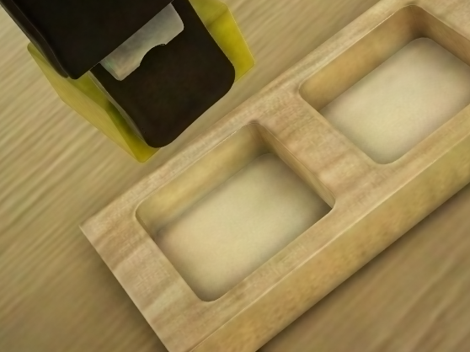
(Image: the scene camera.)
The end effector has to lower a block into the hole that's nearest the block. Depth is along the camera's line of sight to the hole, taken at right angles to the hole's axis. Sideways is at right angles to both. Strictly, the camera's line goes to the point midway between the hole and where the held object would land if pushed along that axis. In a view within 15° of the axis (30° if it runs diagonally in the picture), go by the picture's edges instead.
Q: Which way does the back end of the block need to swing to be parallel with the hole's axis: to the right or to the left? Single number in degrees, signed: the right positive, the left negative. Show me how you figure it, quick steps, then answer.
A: Lower end at (157, 83)
10 mm back along its center line: (137, 50)
If it were straight, that would be at (137, 49)
The difference has a component of 0.3 px to the right
At about 5.08 px/mm, that's 0.3 / 5.08 = 0.1 mm
Its back end leans asin(0.1 / 10) = 1° that way, so its lower end points to the left
Final answer: -1
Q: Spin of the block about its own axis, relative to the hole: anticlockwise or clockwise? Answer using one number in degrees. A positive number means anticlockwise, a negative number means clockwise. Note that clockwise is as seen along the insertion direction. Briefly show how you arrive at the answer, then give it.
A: Across its lower end, its midline runs from (100, 133) to (212, 36)
Matched to the hole, that would run from (95, 128) to (217, 40)
So it's rolled about 8° anticlockwise
Final answer: 8
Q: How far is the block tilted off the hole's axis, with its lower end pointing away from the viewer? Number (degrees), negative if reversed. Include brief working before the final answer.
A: If it were straight, the block would be seen about 51° from end-on
It's seen about 50° from end-on
Its back end leans 51 - 50 = 1° toward the viewer, so its lower end points away from the viewer
Final answer: 1
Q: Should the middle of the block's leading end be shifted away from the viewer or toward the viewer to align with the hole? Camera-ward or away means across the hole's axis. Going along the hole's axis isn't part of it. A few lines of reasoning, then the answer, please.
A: Lower end at (157, 83), hole at (231, 206)
Gap along the axis ≈ 49.2 mm
Pushed straight in, it lands at (243, 227)
Its miss has a component of 23.3 px toward the viewer
Scale that way ≈ 3.12 px/mm
Offset = 23.3 / 3.12 = 7.5 mm
Final answer: Away
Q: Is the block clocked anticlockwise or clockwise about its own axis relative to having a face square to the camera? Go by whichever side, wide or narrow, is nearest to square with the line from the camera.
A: Anticlockwise
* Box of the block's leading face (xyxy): [61, 9, 259, 167]
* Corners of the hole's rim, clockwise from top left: (128, 210), (254, 117), (343, 202), (205, 308)
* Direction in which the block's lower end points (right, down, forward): [0.35, 0.65, 0.68]
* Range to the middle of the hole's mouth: 28.5 cm
